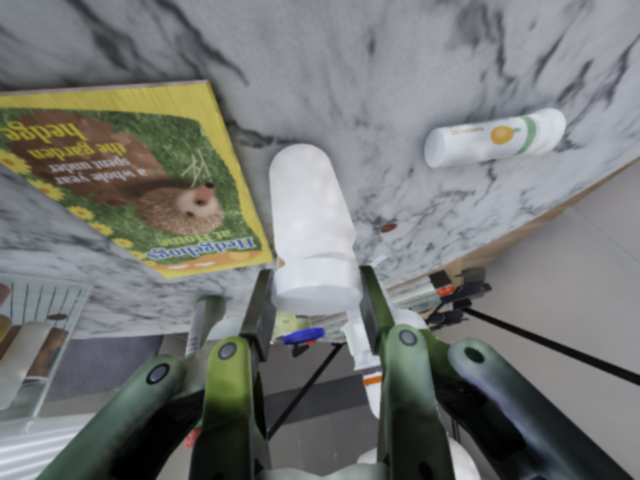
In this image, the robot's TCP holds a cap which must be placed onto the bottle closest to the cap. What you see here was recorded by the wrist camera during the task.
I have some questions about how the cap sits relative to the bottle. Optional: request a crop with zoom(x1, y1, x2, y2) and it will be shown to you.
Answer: zoom(240, 200, 380, 340)
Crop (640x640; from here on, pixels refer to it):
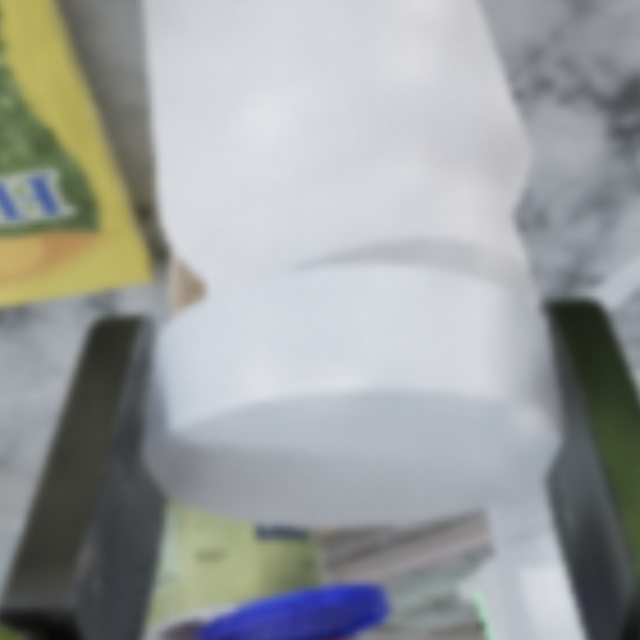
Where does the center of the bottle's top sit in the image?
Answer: (376, 327)
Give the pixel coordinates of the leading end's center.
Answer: (354, 363)
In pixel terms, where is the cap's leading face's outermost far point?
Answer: (370, 432)
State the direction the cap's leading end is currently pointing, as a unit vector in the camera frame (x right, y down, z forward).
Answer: [-0.05, -0.82, 0.57]
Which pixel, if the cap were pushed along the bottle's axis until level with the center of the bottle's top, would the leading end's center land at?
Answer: (345, 317)
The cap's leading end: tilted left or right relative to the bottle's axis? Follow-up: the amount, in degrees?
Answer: 8 degrees right
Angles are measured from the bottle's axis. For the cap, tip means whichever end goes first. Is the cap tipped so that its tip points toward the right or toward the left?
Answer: Its tip points toward the right.
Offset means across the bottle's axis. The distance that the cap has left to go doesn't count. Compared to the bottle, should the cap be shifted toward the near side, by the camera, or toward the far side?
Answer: Toward the far side, 4.6 mm.
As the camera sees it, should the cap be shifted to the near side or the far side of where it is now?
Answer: the far side
